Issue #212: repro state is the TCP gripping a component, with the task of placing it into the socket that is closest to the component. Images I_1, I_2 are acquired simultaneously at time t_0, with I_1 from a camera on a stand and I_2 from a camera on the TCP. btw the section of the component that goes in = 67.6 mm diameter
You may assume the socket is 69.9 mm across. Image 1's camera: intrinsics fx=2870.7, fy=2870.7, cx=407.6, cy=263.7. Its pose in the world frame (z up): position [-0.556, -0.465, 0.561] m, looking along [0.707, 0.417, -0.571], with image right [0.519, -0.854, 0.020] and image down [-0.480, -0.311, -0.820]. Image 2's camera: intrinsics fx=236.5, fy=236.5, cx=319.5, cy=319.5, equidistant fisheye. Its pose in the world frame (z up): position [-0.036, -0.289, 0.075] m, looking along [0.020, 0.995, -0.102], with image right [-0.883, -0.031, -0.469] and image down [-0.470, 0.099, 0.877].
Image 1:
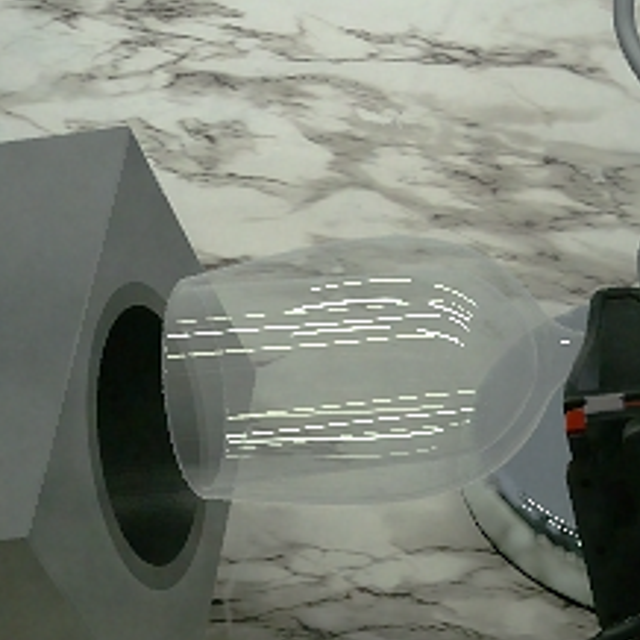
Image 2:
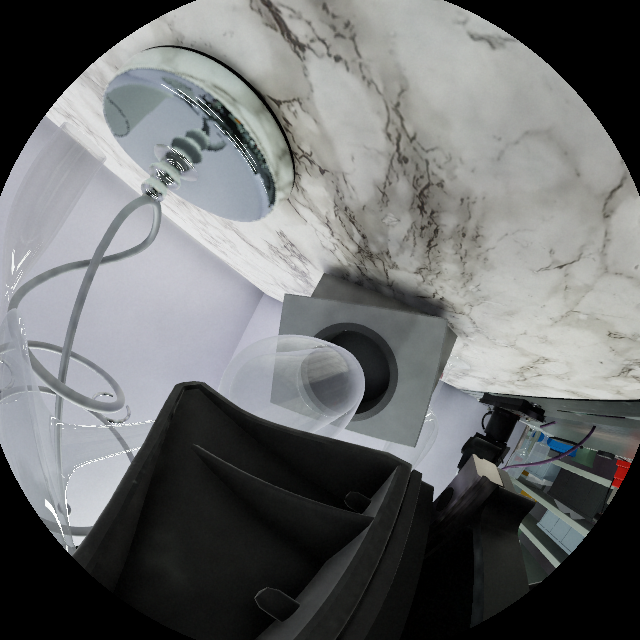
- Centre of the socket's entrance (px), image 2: (346,374)
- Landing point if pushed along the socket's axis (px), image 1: (148,393)

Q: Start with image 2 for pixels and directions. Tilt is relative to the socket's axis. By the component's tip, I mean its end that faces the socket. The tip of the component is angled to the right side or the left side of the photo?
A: It is angled to the right side.

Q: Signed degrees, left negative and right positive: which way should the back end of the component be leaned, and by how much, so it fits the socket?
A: +3°
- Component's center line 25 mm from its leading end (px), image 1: (285,379)
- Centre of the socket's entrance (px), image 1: (150,435)

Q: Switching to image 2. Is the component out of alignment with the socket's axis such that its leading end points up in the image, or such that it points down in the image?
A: Down

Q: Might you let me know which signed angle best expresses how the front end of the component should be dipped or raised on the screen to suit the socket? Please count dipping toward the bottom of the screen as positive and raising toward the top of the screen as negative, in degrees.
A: -5°
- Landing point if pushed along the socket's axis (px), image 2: (334,378)
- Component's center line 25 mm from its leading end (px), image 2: (312,387)

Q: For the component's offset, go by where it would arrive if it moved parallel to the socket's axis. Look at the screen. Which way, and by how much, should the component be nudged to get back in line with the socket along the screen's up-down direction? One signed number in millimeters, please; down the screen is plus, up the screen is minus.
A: -4.6 mm
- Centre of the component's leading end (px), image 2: (328,382)
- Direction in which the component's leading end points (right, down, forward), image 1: [-0.97, 0.10, 0.20]
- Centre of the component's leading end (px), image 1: (194,388)
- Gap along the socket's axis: 13.3 mm
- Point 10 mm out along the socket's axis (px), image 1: (185,431)

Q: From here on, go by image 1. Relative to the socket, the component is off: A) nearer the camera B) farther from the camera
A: B

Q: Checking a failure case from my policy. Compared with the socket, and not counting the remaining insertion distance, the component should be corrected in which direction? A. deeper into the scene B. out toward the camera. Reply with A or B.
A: B
